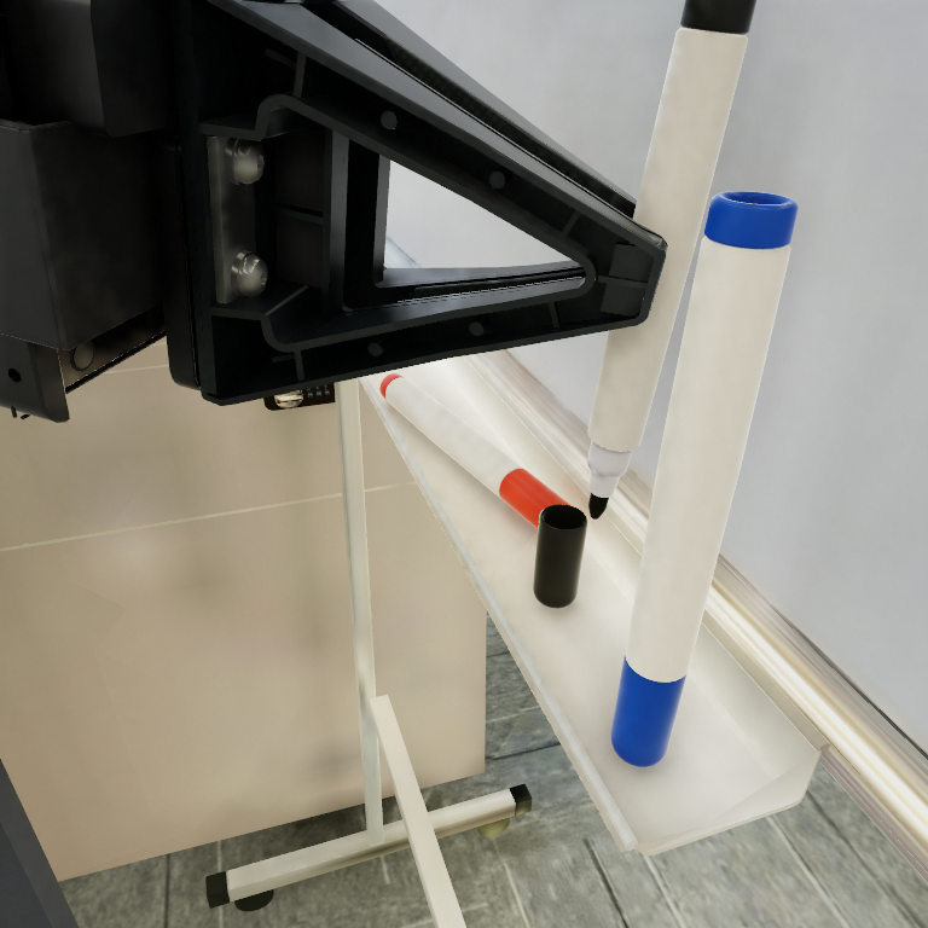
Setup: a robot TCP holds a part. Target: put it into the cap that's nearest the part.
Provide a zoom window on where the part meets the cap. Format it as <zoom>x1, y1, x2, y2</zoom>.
<zoom>490, 370, 740, 620</zoom>
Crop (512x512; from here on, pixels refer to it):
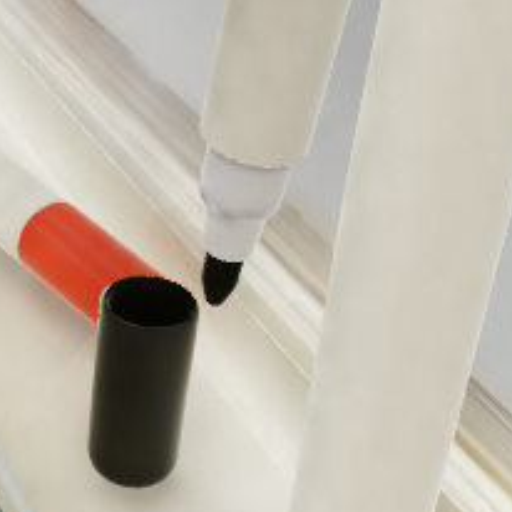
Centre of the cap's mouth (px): (150, 301)
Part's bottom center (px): (213, 303)
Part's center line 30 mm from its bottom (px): (275, 49)
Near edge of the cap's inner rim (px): (147, 325)
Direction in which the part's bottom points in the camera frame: [-0.10, 0.84, 0.54]
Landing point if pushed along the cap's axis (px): (211, 324)
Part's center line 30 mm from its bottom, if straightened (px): (243, 43)

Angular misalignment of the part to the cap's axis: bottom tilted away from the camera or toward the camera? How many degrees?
Away, 1°

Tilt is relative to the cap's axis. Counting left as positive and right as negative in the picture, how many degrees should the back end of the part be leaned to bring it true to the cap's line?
6°

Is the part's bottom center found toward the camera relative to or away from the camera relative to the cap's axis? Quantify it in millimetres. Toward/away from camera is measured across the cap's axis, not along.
Toward, 3 mm

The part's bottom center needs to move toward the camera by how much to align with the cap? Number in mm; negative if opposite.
-3
